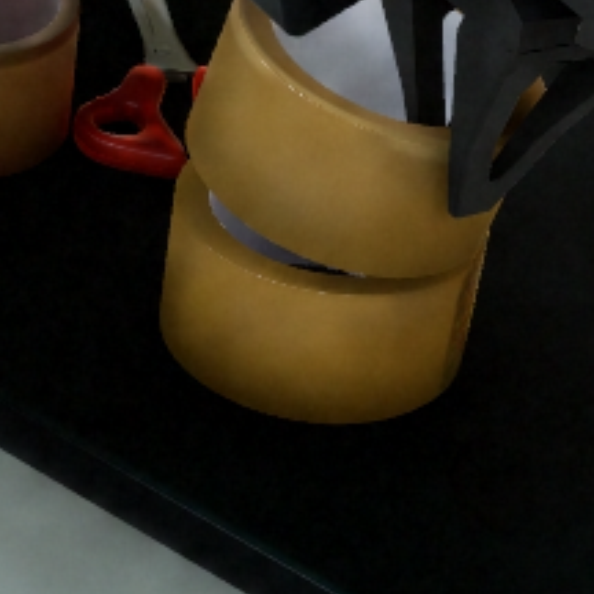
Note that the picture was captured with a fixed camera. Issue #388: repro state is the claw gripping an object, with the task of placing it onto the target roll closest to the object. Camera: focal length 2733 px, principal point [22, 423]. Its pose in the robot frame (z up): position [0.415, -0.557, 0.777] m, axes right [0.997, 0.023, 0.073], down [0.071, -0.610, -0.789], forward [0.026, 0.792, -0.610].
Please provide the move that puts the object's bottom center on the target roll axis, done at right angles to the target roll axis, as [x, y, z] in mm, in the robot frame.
[0.3, 0.4, 0.0]

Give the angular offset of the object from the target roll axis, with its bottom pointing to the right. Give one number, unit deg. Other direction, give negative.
-12

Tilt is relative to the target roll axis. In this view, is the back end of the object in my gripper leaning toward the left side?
No

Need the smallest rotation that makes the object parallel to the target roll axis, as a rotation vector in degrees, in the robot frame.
[-3, -12, 0]

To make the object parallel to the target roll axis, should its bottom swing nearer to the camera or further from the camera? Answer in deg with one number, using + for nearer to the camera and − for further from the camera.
1

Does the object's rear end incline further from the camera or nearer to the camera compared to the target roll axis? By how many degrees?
nearer, 1°
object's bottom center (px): [336, 175]
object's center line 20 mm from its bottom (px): [359, 122]
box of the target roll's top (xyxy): [174, 122, 488, 296]
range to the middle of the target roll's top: 83.3 cm
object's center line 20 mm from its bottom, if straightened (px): [345, 118]
